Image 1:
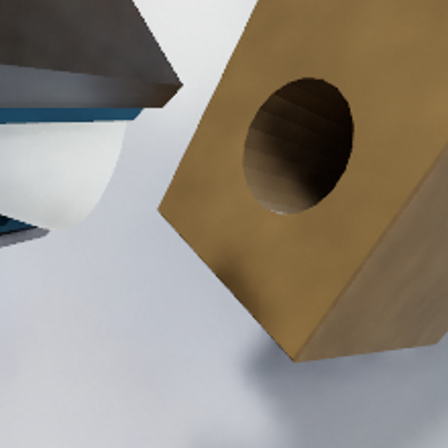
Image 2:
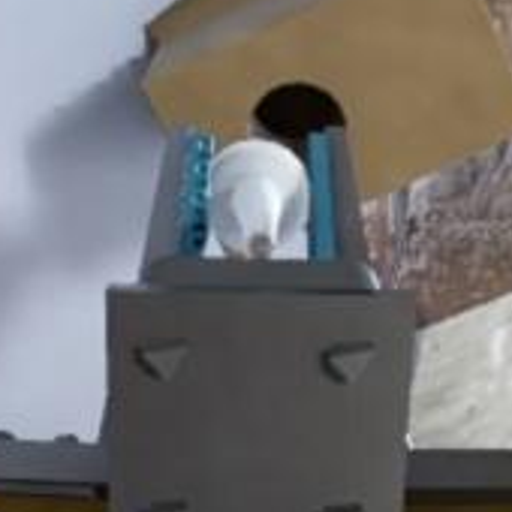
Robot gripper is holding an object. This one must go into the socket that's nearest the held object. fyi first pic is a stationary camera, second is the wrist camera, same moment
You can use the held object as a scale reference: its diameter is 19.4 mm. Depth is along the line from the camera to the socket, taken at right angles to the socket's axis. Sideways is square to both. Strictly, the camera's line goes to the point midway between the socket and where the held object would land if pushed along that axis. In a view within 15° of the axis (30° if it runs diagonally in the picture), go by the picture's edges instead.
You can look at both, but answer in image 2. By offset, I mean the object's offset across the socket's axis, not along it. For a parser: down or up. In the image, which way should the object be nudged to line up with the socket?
up

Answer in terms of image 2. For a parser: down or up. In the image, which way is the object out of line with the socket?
down

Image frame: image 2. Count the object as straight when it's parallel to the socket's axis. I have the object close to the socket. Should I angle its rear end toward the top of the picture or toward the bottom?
Bottom

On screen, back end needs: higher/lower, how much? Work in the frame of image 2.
Lower, 11.7°

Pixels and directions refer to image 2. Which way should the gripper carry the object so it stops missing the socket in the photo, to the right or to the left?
It should carry it to the right.

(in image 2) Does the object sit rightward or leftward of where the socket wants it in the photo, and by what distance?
Leftward, 8.6 mm
